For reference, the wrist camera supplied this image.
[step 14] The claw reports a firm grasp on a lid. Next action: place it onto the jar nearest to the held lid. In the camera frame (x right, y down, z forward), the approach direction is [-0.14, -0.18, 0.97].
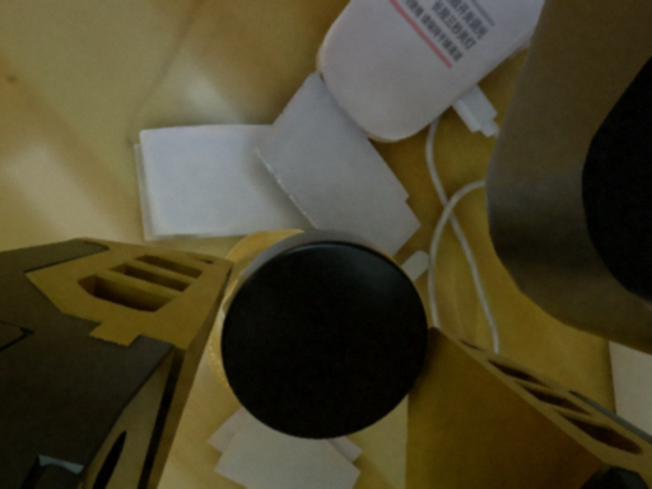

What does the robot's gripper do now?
Tilt the lid's tail end 2° toward the camera, pivoting on its leading end. Move the lid 10 mm left and 6 mm away from the camera. Then push it straight on.

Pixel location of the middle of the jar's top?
(287, 340)

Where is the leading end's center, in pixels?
(321, 322)

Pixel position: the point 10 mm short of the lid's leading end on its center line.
(325, 339)

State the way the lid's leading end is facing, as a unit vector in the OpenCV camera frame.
[-0.11, -0.22, 0.97]

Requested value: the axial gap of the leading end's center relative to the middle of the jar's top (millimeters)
8

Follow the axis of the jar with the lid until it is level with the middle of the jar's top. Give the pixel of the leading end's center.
(318, 312)
